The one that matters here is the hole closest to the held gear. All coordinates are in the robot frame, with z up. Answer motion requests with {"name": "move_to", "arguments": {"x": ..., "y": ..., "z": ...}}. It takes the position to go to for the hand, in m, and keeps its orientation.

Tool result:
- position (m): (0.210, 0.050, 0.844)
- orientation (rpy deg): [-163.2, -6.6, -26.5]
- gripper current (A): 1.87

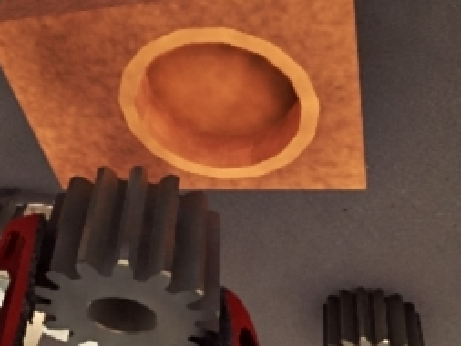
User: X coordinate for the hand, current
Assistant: 0.210 m
